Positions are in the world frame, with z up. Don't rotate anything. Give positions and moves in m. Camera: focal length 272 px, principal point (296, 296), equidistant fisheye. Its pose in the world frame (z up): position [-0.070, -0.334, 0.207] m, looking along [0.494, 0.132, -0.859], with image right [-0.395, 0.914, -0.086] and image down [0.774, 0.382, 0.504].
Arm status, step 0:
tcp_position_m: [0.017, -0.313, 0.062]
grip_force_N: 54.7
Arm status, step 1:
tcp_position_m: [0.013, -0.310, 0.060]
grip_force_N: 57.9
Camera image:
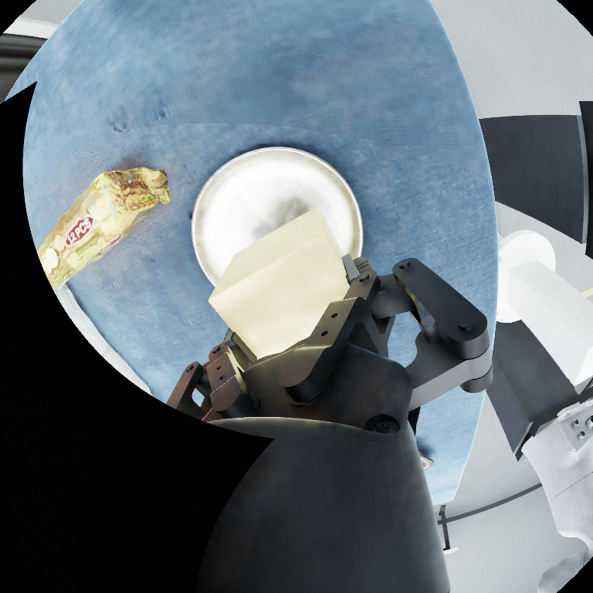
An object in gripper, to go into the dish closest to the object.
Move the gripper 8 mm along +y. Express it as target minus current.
[0.000, 0.008, 0.000]
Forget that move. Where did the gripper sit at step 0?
[0.017, -0.313, 0.062]
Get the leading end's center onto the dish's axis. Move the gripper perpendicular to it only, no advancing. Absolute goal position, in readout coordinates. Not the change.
[0.001, -0.335, 0.060]
